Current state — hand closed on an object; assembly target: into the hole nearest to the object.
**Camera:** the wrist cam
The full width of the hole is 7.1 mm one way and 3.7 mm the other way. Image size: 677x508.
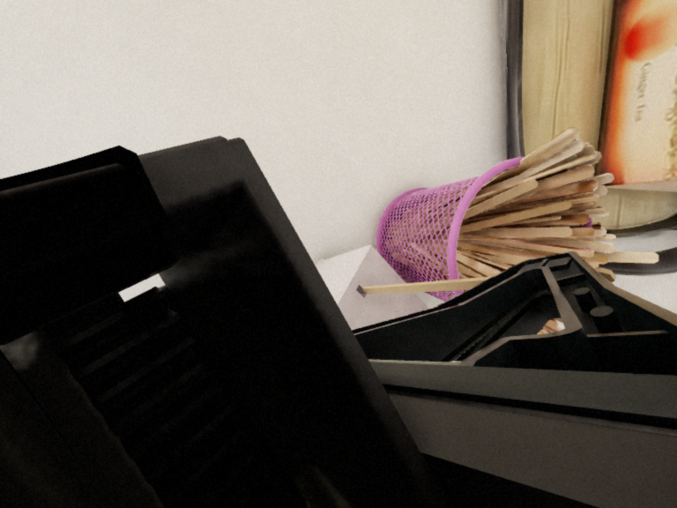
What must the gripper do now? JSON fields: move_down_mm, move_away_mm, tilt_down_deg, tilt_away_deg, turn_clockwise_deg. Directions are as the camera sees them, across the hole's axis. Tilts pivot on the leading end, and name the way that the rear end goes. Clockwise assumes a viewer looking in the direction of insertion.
{"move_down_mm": 0.1, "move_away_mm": 2.6, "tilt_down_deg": -3, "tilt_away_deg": 11, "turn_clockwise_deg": 2}
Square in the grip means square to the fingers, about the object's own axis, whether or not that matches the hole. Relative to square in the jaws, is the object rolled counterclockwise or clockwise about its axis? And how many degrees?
Unclear from this view: somewhere between 9 degrees clockwise and 27 degrees counterclockwise. I'd look again from closer, or from another side.
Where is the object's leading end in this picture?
[364, 290]
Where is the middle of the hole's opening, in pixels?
[361, 291]
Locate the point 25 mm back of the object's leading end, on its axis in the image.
[393, 288]
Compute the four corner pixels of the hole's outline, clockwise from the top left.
[359, 284], [367, 292], [364, 298], [356, 289]
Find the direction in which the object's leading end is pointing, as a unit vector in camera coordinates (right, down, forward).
[-0.46, 0.13, 0.88]
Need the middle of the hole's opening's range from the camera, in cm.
17.8 cm
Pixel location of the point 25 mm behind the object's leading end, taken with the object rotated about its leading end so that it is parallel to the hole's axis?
[400, 284]
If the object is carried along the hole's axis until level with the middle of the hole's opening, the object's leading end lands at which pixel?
[358, 291]
